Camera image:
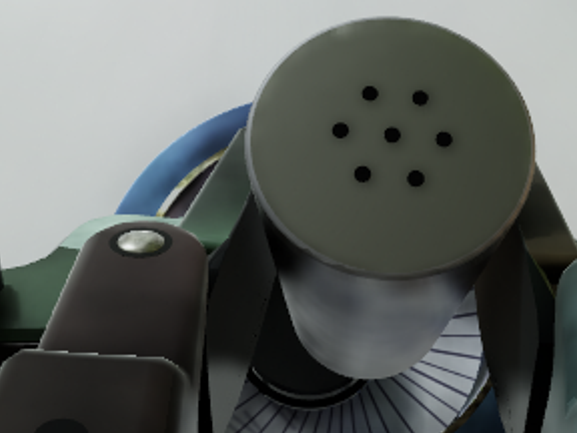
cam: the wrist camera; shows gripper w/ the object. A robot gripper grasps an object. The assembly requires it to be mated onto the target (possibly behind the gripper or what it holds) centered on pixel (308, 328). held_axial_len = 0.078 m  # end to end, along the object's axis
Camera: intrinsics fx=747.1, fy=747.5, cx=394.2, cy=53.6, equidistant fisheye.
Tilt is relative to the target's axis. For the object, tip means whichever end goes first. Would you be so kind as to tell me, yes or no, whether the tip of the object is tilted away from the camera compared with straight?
Yes
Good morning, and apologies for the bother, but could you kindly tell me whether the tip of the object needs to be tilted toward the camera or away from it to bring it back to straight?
Toward
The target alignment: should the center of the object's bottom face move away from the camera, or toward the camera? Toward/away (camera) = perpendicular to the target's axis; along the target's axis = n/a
toward
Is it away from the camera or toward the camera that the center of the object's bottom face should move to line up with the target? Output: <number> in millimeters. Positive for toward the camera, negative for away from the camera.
2.7
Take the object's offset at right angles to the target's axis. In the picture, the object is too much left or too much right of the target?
Too much right
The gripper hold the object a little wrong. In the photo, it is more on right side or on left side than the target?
Right side
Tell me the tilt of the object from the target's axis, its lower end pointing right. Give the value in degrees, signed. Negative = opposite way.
1
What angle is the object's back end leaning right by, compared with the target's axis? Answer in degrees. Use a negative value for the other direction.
-1
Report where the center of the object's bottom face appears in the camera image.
(368, 303)
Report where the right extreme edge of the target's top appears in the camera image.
(377, 333)
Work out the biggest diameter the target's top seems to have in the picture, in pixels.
138 px
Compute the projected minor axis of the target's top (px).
127 px
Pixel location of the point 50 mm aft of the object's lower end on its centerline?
(379, 223)
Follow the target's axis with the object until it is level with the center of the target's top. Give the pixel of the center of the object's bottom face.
(364, 320)
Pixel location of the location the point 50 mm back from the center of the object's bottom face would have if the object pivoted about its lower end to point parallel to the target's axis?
(388, 195)
